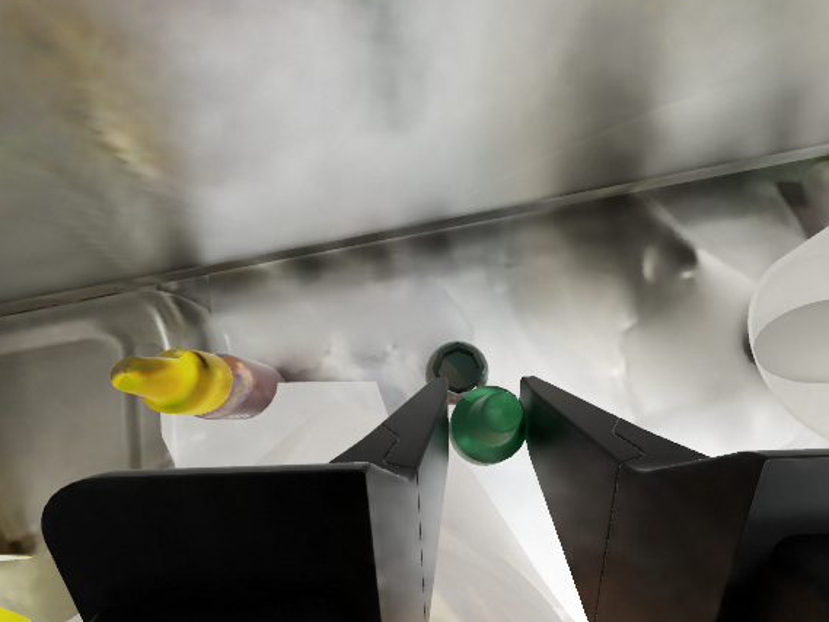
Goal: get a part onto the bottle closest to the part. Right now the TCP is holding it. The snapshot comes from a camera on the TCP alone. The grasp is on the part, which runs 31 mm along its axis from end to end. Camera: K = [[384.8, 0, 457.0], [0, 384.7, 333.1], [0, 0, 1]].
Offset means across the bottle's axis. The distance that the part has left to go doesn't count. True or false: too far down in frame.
True

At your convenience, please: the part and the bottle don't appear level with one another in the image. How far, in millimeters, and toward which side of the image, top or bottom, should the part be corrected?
Toward the top, 18.0 mm

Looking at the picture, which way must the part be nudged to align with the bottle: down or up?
Up

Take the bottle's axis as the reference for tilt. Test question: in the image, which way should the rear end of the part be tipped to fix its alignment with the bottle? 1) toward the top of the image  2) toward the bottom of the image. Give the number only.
2

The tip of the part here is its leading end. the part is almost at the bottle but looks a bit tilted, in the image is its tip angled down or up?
its tip is angled down.

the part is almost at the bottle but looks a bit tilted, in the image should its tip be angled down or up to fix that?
its tip should be angled up.

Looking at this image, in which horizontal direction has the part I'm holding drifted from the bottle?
To the right.
